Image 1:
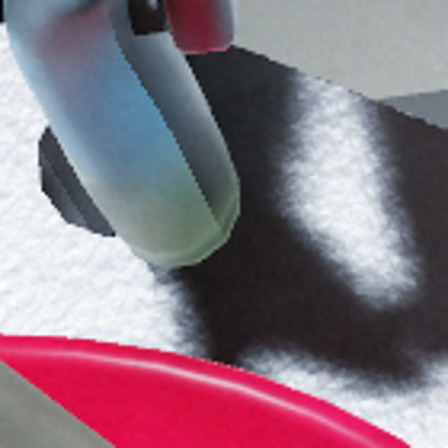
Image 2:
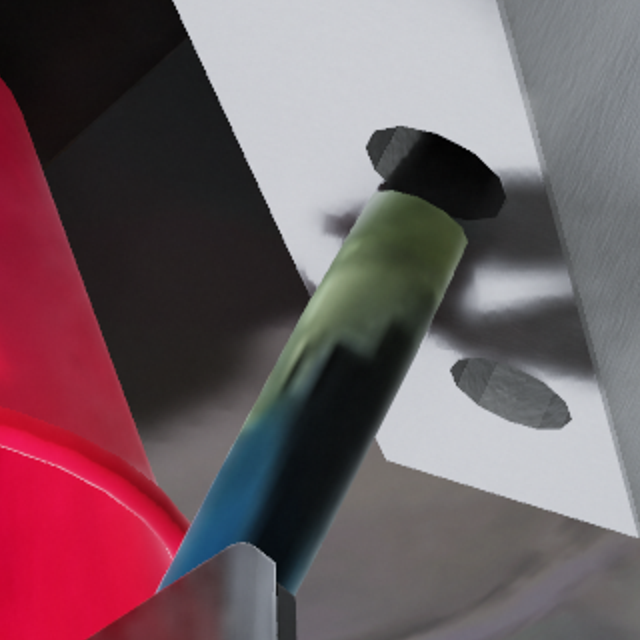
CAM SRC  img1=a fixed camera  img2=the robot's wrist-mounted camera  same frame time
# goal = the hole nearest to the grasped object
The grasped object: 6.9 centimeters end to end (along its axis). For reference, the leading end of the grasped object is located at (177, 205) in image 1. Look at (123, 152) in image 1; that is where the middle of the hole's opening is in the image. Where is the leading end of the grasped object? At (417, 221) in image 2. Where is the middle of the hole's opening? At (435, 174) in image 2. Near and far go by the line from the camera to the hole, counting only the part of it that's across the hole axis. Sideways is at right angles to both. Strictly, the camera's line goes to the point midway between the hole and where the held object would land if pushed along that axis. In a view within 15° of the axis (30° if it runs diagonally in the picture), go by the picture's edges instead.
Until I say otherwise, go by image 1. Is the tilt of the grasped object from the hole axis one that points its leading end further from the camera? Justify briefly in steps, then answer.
If it were straight, the grasped object would be seen about 19° from end-on
It's seen about 16° from end-on
Its tail end leans 19 - 16 = 3° nearer to the camera, so its leading end points further from the camera
Final answer: yes
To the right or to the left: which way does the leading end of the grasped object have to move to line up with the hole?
left
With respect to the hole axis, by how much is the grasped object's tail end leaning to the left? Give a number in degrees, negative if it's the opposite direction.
0
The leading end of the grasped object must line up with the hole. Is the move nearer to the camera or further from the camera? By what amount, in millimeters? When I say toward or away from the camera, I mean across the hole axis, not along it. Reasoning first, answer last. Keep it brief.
Image 1: leading end at (177, 205), hole at (123, 152)
Image 2: leading end at (417, 221), hole at (435, 174)
Let g be the gap along the axis, d the offset away from image 1's camera, and s the offset to the right in image 1
s ≈ 1.5 mm
In image 1 it looks -5.3 mm out along the axis: 0.34 g + 0.94 d = -5.3
In image 2 it looks 4.4 mm out along the axis: 0.87 g - 0.49 d + 0.08 s = 4.4
Solving: g = 1.4 mm, d = -6.2 mm
Final answer: further, 6.2 mm
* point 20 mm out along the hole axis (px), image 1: (74, 68)
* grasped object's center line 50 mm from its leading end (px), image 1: (77, 20)
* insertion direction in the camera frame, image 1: [0.17, 0.31, 0.93]
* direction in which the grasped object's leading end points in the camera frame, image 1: [0.14, 0.27, 0.95]
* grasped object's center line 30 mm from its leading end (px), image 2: (265, 515)
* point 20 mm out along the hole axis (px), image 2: (337, 364)
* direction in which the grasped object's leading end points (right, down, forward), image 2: [0.44, -0.81, 0.39]
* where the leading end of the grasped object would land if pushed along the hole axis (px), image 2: (424, 208)
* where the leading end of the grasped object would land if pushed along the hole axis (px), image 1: (180, 211)
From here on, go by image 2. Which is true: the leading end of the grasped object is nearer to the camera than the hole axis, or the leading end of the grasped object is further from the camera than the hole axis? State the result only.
further
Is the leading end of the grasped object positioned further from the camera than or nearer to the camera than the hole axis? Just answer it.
further
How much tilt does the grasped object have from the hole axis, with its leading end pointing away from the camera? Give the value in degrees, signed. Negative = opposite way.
-3
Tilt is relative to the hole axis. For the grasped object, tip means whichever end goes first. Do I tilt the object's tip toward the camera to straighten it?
No.
